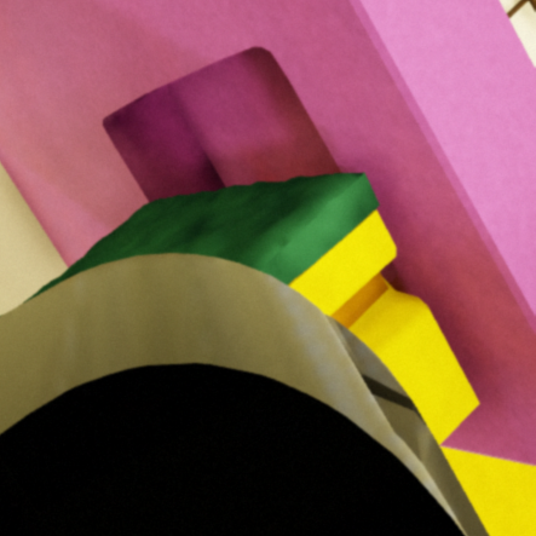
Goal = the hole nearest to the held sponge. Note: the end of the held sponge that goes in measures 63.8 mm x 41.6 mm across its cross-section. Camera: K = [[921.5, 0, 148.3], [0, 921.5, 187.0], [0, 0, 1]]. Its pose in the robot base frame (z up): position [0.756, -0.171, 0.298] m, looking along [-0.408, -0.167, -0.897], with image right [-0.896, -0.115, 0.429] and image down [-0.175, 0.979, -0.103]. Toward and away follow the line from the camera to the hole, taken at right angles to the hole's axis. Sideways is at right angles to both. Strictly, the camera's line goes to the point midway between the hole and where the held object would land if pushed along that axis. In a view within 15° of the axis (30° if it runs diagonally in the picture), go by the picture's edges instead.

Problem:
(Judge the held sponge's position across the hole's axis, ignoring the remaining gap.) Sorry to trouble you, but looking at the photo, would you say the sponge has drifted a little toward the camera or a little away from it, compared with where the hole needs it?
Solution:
toward
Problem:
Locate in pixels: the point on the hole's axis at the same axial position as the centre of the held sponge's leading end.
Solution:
(217, 193)
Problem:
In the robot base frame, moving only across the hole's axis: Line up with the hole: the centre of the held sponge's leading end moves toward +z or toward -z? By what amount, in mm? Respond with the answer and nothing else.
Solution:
-z, 9.7 mm
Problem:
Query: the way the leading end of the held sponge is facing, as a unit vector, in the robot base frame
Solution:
[-0.74, -0.68, 0.00]
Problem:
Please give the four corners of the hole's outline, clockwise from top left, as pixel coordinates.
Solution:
(96, 116), (265, 39), (405, 281), (200, 285)
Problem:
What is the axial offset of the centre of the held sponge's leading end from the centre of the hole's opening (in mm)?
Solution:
2.4 mm
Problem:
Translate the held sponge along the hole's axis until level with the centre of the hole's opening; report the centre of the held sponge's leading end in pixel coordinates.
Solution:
(308, 270)
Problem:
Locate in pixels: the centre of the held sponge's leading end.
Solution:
(299, 278)
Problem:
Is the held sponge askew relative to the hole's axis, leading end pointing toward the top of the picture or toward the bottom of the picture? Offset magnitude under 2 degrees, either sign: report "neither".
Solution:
neither
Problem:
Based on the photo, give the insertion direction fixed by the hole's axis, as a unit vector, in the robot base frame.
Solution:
[-0.74, -0.67, 0.00]
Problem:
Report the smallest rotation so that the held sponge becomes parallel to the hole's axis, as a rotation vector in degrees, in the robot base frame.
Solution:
[0, 0, 0]
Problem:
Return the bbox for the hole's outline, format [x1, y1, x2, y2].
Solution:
[96, 39, 405, 285]
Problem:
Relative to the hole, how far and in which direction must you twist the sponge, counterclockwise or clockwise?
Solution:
Twist it 2° counterclockwise.
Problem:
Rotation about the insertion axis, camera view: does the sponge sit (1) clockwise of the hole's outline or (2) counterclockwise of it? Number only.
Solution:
1
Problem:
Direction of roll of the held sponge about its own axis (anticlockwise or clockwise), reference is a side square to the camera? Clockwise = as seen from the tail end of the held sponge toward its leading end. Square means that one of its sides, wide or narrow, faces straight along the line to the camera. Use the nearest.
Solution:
clockwise
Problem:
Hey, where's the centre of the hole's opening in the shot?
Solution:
(226, 186)
